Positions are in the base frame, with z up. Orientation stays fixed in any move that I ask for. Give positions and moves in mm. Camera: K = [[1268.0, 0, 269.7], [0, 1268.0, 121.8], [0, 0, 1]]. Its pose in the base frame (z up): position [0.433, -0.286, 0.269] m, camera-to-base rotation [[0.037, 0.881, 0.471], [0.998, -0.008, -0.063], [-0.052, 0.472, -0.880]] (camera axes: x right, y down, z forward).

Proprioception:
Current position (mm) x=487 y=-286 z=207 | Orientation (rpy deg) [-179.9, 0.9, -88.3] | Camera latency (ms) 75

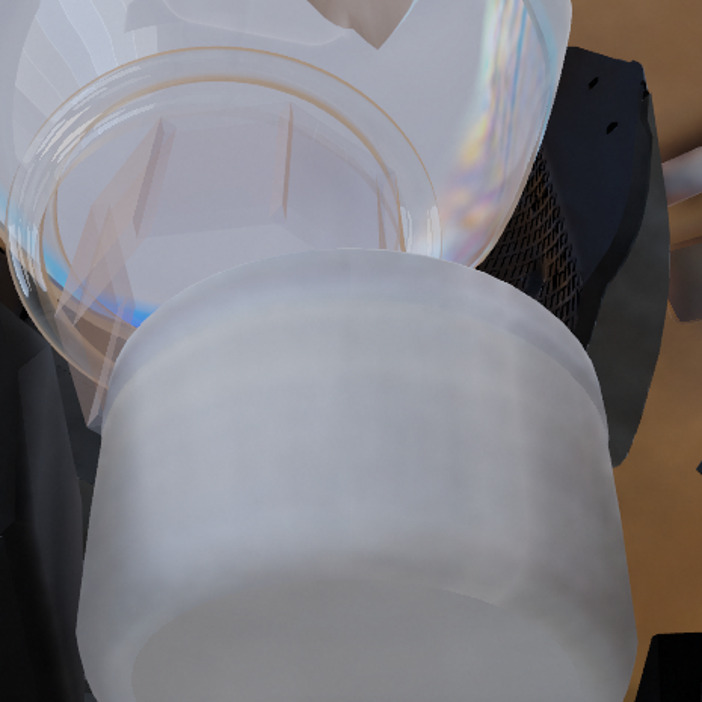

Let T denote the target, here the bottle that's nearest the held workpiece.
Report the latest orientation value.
[-179.9, 0.9, -88.3]
